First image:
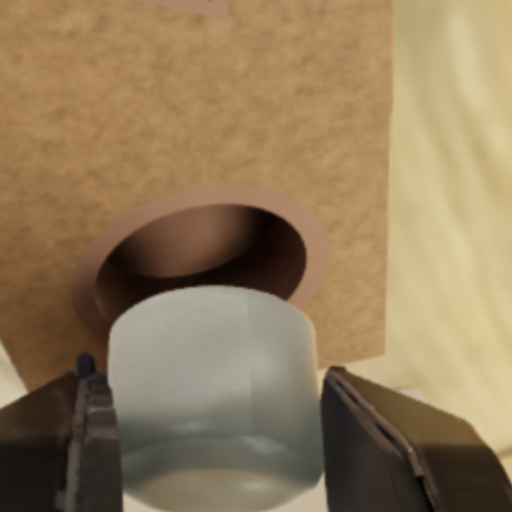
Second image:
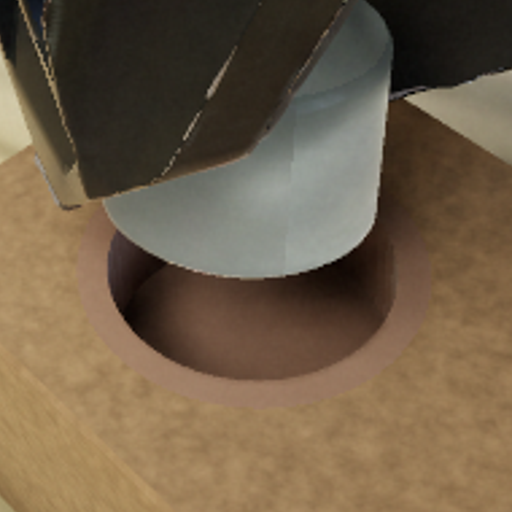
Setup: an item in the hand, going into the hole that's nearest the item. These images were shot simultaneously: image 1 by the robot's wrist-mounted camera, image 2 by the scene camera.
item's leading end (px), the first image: (210, 336)
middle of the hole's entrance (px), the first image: (200, 280)
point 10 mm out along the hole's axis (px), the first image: (218, 353)
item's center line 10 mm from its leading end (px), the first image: (212, 421)
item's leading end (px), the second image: (235, 198)
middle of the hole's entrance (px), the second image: (249, 265)
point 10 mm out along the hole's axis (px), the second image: (247, 182)
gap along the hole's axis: 6.5 mm
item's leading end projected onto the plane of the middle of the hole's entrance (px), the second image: (237, 251)
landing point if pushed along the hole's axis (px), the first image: (199, 290)
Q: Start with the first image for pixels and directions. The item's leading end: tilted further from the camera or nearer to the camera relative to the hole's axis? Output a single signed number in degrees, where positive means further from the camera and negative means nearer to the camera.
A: -6
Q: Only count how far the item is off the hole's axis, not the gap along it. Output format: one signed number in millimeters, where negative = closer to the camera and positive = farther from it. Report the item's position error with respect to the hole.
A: 1.7
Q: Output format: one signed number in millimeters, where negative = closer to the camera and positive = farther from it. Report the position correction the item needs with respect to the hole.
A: -1.7
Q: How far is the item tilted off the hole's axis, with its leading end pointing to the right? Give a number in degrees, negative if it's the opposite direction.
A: 11
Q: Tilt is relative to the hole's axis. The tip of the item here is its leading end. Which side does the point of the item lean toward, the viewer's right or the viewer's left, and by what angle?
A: The viewer's right, 11°
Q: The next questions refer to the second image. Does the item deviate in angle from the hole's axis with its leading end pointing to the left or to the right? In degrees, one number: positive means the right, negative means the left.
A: -4
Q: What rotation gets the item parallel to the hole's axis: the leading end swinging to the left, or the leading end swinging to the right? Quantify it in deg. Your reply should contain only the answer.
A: 4 deg right
